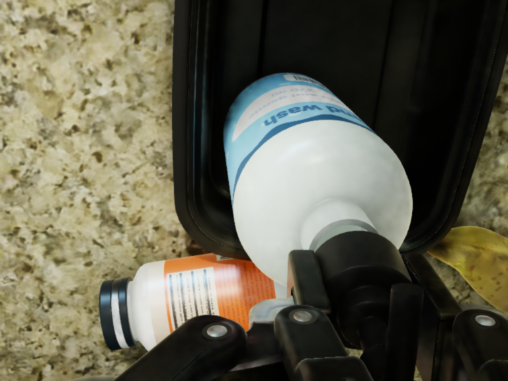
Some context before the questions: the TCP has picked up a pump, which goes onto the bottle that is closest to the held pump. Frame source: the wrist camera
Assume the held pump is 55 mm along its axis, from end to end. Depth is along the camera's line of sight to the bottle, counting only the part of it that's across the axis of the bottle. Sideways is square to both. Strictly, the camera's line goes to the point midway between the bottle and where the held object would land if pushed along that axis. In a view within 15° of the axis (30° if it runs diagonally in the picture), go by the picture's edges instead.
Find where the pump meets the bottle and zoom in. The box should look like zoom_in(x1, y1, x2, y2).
zoom_in(250, 131, 500, 381)
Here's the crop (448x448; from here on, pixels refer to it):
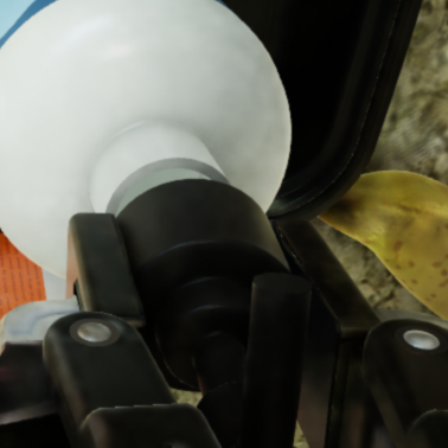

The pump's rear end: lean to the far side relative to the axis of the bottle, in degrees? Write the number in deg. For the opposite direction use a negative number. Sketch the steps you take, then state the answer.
Leading end at (188,250)
30 mm back along its center line: (223,370)
If it were straight, that would be at (244,356)
The difference has a component of 4.7 px to the far side
At about 5.99 px/mm, that's 4.7 / 5.99 = 0.8 mm
Its rear end leans asin(0.8 / 30) = 2° that way, so its leading end points to the near side
Final answer: 2

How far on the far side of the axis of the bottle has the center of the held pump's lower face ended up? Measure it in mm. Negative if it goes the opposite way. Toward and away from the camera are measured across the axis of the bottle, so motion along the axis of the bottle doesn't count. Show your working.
Leading end at (188,250), bottle at (171,220)
Gap along the axis ≈ 11.4 mm
Pushed straight on, it lands at (171,218)
Its miss has a component of 1.9 px to the near side
Scale that way ≈ 5.02 px/mm
Offset = 1.9 / 5.02 = 0.4 mm
Final answer: -0.4

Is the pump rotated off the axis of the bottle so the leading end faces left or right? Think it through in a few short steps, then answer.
Leading end at (188,250)
30 mm back along its center line: (223,370)
If it were straight, that would be at (244,356)
The difference has a component of 25.7 px left
At about 7.32 px/mm, that's 25.7 / 7.32 = 3.5 mm
Its rear end leans asin(3.5 / 30) = 7° that way, so its leading end points right
Final answer: Right

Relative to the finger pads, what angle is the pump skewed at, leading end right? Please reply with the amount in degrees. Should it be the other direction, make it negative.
0

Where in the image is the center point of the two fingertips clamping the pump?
(185,266)

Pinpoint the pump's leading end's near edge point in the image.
(153,184)

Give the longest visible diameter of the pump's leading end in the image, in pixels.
171 px

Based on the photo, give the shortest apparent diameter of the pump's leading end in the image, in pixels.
141 px

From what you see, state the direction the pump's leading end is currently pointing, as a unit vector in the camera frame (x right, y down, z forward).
[0.00, -0.42, 0.91]

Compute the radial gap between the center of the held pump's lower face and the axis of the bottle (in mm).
0.4 mm
